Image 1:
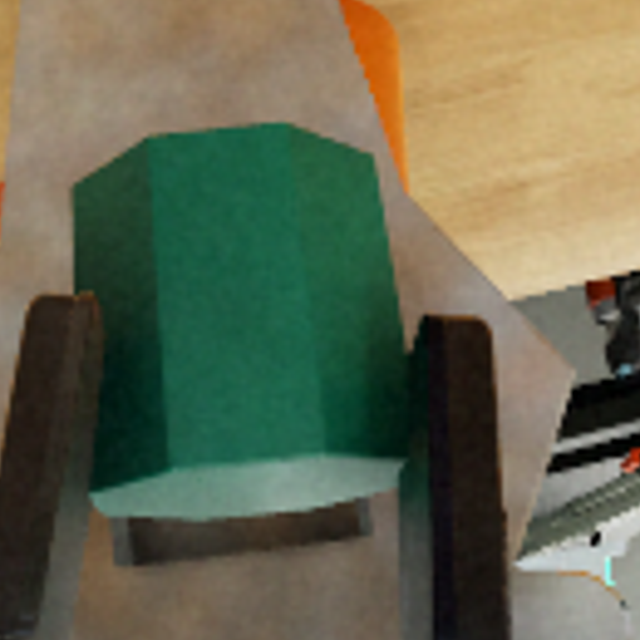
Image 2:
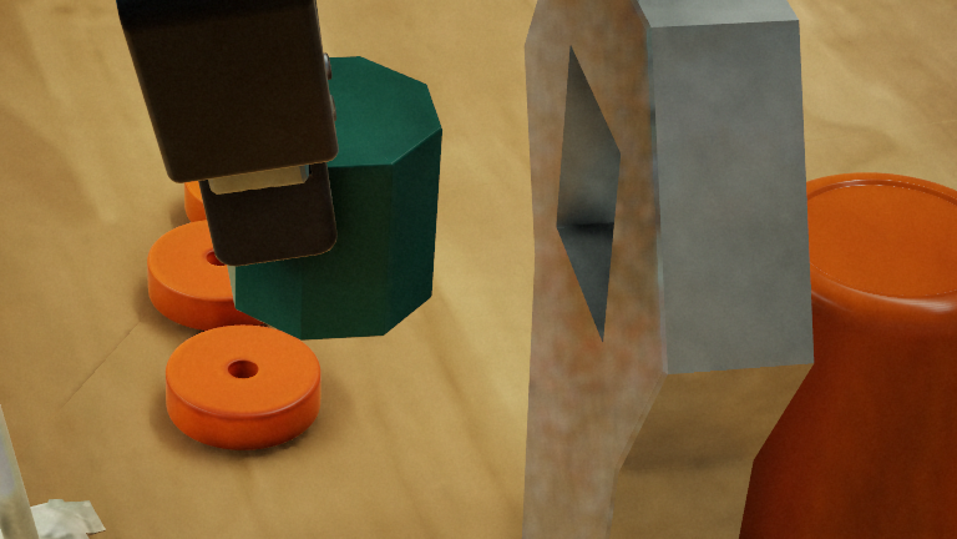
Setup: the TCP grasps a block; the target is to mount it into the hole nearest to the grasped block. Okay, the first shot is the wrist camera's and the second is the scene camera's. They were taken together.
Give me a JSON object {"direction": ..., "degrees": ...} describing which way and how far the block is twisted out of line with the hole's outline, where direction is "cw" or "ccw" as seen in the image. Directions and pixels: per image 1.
{"direction": "cw", "degrees": 2.1}
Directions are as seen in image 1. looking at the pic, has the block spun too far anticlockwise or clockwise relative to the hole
clockwise
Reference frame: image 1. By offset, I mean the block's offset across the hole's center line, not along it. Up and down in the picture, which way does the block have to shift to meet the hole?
Down
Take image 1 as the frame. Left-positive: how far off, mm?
-3.9 mm
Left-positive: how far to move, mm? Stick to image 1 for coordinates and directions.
3.9 mm
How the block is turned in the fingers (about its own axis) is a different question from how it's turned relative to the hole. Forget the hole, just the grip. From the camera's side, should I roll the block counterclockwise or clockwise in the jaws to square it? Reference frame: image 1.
clockwise
